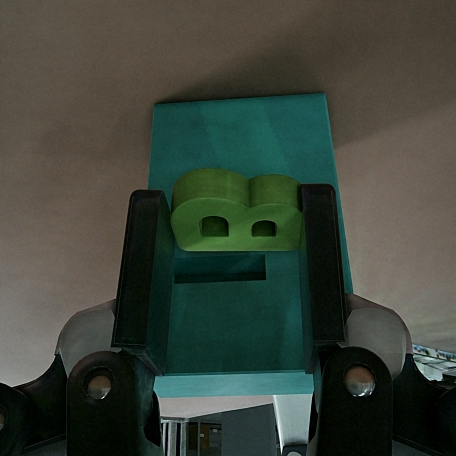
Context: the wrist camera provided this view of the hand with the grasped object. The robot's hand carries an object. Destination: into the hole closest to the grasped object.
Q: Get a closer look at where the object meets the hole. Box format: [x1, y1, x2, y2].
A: [130, 160, 390, 420]
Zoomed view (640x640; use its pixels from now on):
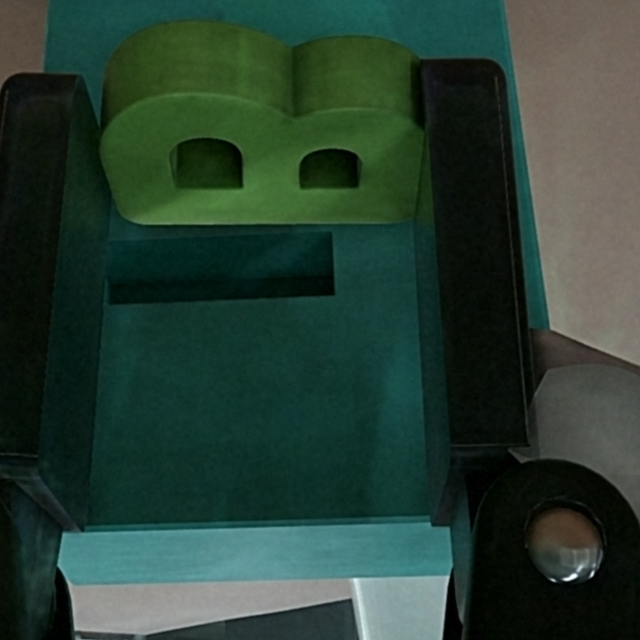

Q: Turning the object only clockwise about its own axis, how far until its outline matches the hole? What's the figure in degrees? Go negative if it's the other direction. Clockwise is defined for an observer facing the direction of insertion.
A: -1

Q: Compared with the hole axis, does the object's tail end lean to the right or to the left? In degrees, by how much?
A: 4° right

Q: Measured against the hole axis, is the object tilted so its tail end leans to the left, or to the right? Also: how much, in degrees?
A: 4° right

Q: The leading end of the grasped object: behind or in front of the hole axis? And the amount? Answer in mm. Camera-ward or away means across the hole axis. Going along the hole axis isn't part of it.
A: 6.0 mm in front

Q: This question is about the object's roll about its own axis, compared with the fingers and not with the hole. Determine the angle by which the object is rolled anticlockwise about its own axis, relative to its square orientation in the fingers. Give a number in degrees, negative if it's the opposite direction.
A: 0

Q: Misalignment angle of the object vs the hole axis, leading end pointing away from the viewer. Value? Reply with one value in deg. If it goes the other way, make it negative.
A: -1

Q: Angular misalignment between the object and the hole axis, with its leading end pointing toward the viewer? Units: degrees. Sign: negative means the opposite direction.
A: 1
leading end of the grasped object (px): [268, 190]
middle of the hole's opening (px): [210, 268]
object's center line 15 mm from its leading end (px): [268, 115]
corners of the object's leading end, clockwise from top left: [129, 158], [408, 156], [413, 224], [125, 225]
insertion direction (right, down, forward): [0.08, 0.46, 0.88]
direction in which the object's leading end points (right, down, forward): [0.02, 0.49, 0.87]
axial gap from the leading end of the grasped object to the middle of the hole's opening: 30.6 mm
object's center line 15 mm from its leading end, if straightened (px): [259, 119]
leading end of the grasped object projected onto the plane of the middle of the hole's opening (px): [283, 297]
